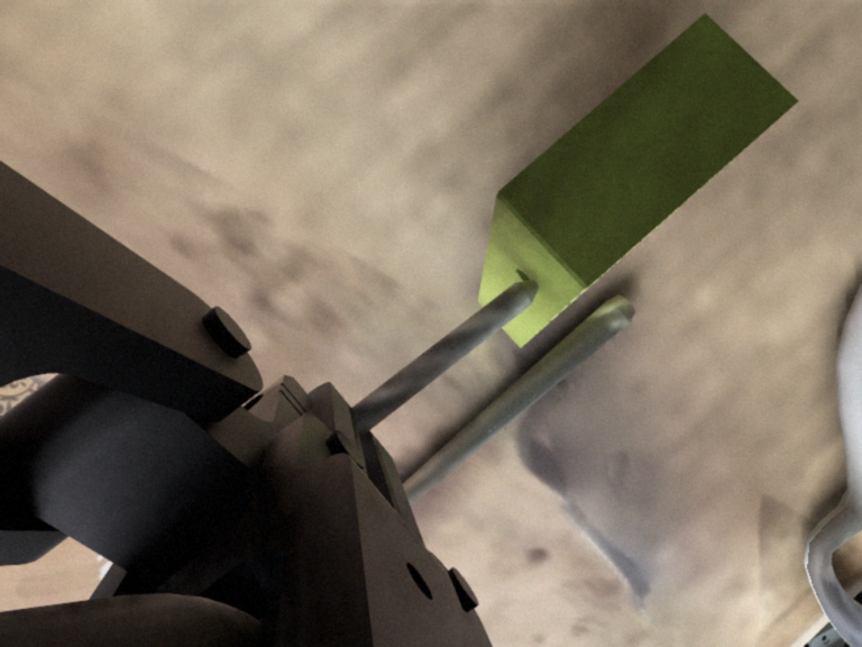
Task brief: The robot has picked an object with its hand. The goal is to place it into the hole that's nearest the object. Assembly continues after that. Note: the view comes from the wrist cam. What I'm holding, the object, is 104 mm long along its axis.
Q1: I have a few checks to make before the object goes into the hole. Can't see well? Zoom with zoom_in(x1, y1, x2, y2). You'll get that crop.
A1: zoom_in(440, 210, 610, 380)
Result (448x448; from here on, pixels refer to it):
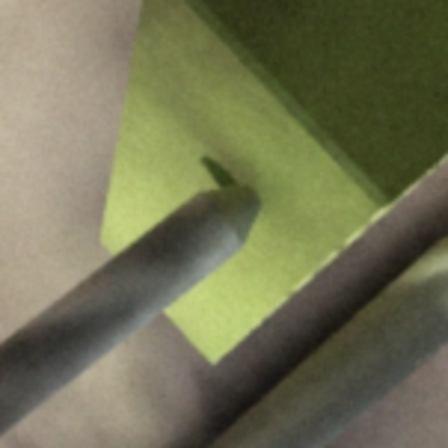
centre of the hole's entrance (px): (227, 185)
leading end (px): (253, 195)
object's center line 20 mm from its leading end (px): (26, 370)
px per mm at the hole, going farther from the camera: 3.0
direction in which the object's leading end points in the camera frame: [0.79, -0.61, 0.06]
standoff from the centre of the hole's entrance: 0.4 mm
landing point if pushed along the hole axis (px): (258, 191)
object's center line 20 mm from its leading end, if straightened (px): (37, 384)
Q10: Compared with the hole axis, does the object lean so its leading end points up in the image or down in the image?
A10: down
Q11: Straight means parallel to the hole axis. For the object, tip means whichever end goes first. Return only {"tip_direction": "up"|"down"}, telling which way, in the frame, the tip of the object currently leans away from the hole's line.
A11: {"tip_direction": "down"}
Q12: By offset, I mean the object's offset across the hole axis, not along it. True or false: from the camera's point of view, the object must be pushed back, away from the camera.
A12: True
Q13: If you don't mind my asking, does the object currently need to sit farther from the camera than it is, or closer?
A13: farther
